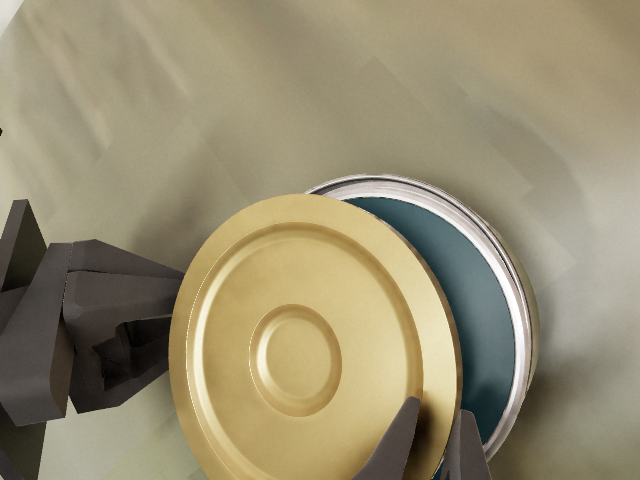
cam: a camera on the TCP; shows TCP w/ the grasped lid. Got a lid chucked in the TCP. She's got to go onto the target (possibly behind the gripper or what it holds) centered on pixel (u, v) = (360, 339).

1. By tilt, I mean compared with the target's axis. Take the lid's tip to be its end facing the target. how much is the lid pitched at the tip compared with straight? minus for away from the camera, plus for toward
+4°

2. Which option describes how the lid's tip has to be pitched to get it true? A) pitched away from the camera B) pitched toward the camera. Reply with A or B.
A

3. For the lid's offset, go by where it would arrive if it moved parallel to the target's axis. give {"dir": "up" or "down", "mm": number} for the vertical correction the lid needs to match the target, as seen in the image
{"dir": "up", "mm": 0.8}

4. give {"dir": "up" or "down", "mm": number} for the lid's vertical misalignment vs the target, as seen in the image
{"dir": "down", "mm": 0.8}

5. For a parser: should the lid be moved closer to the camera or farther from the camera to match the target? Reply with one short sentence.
It should be moved closer to the camera.

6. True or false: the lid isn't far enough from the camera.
False
